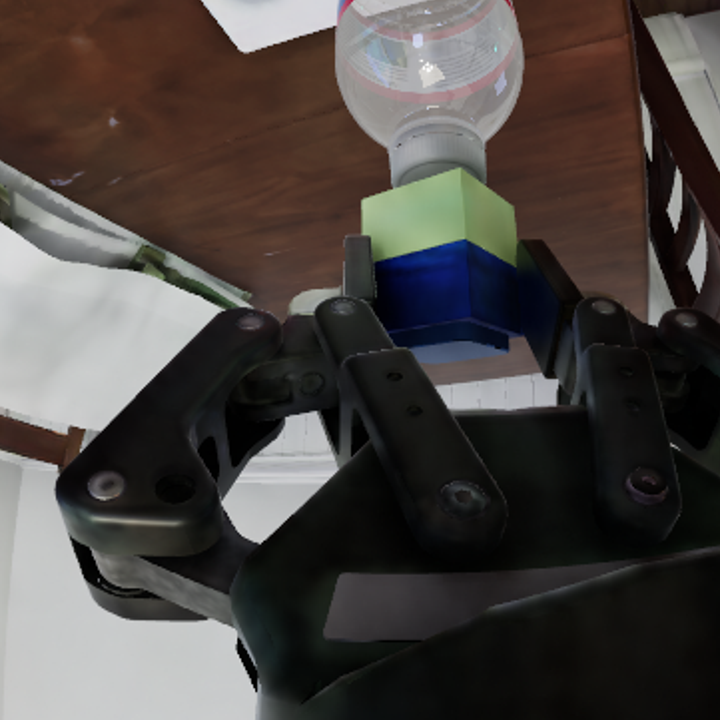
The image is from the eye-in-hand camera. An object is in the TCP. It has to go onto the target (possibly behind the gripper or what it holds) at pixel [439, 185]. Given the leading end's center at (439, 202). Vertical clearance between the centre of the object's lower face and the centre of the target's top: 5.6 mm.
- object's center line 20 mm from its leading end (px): (443, 269)
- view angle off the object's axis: 66 degrees
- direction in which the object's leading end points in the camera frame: [0.01, -0.94, 0.34]
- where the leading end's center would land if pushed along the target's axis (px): (438, 186)
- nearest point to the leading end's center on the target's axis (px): (440, 201)
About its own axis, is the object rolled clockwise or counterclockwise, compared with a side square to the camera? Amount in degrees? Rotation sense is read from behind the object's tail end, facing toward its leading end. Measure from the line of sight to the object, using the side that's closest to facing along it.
30 degrees counterclockwise
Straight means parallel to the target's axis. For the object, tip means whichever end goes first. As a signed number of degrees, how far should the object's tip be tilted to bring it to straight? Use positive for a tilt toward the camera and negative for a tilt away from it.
-8°
